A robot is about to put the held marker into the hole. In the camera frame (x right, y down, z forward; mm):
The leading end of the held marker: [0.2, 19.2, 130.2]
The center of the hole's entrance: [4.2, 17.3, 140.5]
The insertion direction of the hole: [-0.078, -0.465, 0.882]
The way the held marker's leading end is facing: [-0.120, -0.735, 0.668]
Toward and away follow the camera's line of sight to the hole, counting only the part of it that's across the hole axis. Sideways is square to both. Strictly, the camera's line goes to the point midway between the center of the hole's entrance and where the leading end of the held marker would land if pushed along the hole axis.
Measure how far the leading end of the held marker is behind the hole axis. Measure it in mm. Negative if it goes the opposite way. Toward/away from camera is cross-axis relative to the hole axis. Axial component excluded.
-4
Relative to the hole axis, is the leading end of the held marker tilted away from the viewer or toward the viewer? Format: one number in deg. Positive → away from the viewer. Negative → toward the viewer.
-20
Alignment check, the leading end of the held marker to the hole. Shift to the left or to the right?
Right
